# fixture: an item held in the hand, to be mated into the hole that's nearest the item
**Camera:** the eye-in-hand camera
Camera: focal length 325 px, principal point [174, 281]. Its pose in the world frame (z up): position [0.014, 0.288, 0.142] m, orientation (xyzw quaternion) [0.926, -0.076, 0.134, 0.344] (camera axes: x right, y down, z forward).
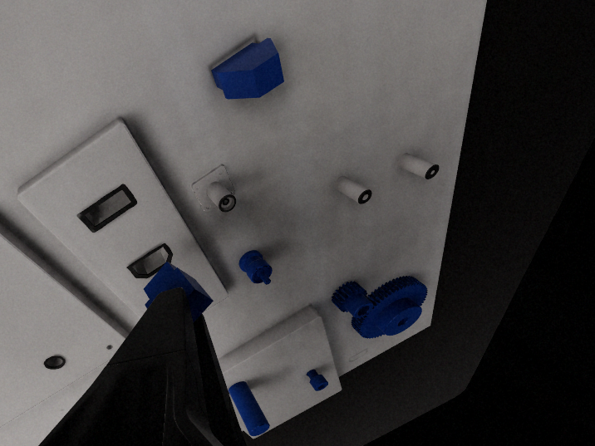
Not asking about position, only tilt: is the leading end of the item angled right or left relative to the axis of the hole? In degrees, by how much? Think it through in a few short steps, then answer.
Leading end at [161, 278]
10 mm back along its center line: [170, 291]
If it were straight, that would be at [167, 293]
The difference has a component of 3.1 px right
At about 2.37 px/mm, that's 3.1 / 2.37 = 1.3 mm
Its rear end leans asin(1.3 / 10) = 7° that way, so its leading end points left
Answer: 7° left
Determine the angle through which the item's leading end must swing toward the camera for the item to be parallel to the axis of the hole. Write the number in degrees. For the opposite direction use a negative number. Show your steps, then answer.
If it were straight, the item would be seen about 42° from end-on
It's seen about 41° from end-on
Its rear end leans 42 - 41 = 1° toward the camera, so its leading end points away from the camera
Answer: 1
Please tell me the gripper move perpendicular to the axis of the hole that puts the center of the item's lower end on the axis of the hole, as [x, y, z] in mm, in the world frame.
[0.5, -5.8, 0.0]
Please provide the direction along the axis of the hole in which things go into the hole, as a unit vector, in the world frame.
[0.00, 0.00, -1.00]
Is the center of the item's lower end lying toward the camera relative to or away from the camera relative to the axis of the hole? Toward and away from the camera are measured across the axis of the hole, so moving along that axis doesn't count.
Toward
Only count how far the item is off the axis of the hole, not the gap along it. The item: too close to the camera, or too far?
Too close
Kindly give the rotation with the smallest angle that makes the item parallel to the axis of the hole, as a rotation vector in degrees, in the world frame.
[3, -7, 0]
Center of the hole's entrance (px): [152, 263]
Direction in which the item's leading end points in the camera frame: [-0.41, -0.55, 0.73]
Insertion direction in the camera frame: [-0.30, -0.62, 0.73]
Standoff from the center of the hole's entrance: 19.9 mm
